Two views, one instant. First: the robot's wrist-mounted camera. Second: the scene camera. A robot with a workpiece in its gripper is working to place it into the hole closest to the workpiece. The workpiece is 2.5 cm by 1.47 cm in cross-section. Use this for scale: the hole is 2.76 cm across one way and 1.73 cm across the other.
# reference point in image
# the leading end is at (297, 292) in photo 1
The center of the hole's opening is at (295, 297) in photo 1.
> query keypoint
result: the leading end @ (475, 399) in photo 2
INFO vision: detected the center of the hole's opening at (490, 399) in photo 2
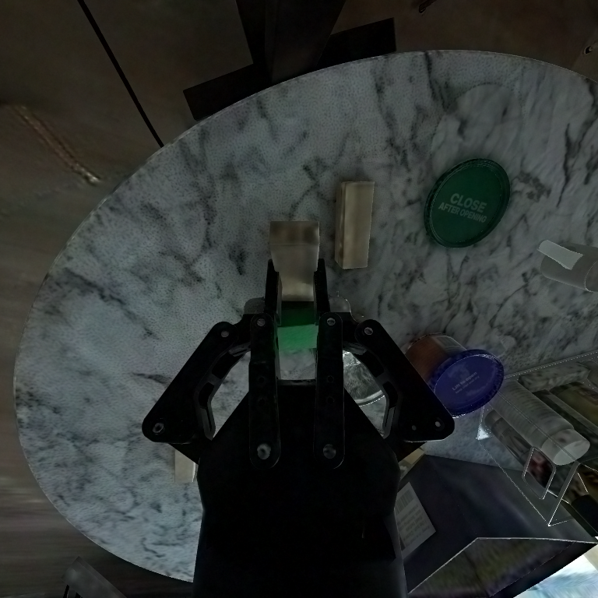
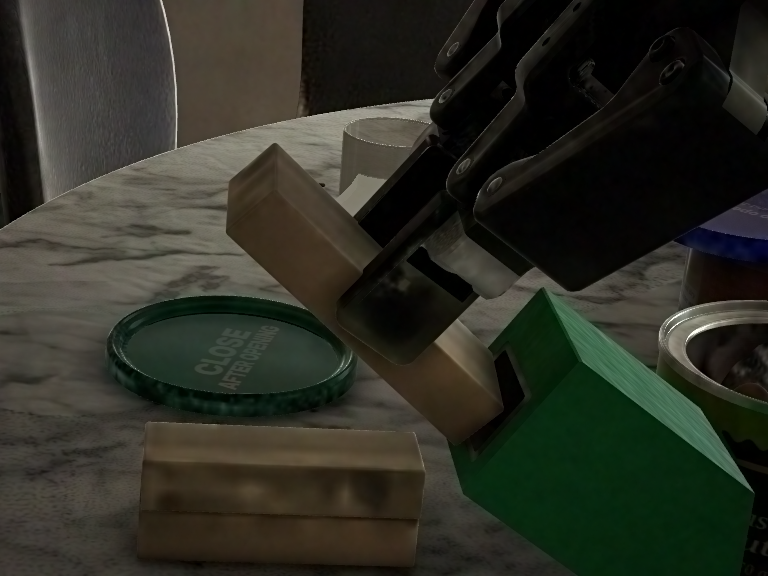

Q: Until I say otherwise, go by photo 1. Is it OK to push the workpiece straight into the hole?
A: Not yet. Swing the workpiece's rear end 3° right and 9° away from the camera, pivoting on its leading end. Roll it 8° counterclockwise, as seen from its rear end. Move the workpiece 1.7 mm left and 3.1 mm towards the camera. Then push it straight in.
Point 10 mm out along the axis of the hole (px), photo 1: (295, 290)
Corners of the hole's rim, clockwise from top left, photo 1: (276, 289), (311, 286), (314, 305), (278, 308)
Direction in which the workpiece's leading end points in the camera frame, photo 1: [0.02, 0.38, 0.93]
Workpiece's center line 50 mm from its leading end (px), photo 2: (330, 261)
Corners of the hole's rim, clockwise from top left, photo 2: (505, 348), (525, 396), (474, 452), (458, 401)
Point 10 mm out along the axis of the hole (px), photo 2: (457, 375)
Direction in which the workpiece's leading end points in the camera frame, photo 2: [0.66, 0.63, 0.40]
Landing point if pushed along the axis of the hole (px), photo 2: (481, 403)
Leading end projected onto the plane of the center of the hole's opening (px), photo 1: (297, 294)
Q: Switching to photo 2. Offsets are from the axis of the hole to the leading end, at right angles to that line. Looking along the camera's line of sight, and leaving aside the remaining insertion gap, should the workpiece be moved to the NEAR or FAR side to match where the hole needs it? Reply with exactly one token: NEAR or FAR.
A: NEAR
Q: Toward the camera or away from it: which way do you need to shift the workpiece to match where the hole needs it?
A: Toward
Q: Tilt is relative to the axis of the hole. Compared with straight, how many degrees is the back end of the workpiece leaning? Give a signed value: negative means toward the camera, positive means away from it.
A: -7°
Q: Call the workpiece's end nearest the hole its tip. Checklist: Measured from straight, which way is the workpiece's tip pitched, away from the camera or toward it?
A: The tip is pitched 7° away from the camera.
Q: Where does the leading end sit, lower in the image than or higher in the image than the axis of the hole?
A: Lower
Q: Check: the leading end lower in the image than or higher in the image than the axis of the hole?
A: Lower
